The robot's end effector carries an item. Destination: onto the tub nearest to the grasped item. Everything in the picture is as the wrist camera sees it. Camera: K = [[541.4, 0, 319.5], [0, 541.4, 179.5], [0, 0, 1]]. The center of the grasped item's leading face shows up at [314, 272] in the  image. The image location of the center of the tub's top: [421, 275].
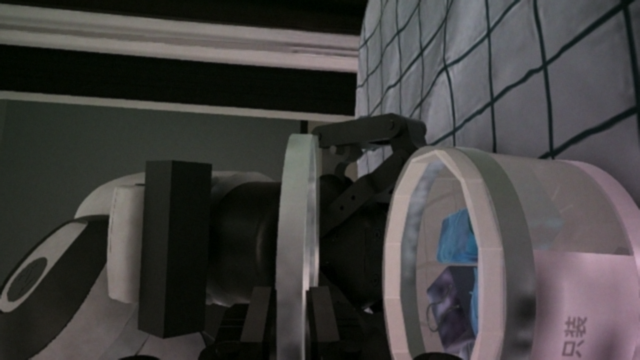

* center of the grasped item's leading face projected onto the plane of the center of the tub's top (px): [415, 274]
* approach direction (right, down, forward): [0.98, 0.05, 0.17]
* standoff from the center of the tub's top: 39.1 mm
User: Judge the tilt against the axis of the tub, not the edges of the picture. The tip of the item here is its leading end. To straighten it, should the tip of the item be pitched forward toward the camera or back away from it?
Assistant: The tip should be pitched back away from the camera.
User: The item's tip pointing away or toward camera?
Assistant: toward
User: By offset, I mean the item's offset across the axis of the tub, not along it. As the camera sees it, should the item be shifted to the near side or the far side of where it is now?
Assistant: the near side
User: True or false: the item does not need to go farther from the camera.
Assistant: True
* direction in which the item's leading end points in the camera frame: [1.00, 0.02, -0.03]
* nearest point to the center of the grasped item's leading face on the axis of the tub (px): [318, 273]
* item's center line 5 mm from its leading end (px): [301, 271]
